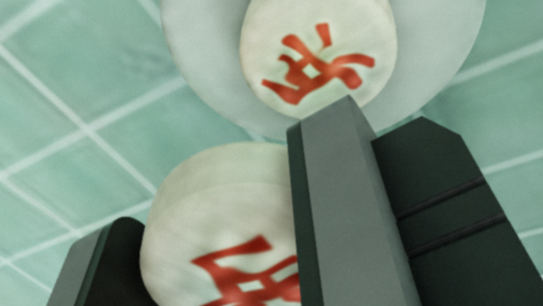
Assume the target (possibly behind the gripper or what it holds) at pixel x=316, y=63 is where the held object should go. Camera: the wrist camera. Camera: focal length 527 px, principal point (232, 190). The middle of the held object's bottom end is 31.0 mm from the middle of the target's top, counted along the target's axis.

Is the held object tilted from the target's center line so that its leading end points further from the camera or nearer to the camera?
further
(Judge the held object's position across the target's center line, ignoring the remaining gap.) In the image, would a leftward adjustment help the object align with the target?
No
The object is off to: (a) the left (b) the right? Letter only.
a
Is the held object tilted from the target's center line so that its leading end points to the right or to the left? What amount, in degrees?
left, 4 degrees
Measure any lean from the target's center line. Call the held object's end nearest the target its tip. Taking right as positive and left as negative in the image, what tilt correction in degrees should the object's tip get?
4°
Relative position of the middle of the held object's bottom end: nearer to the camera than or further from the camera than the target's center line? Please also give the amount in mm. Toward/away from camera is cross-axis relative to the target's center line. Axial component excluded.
further, 2.3 mm
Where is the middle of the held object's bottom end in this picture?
(252, 220)
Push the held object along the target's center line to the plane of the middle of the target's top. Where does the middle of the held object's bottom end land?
(268, 73)
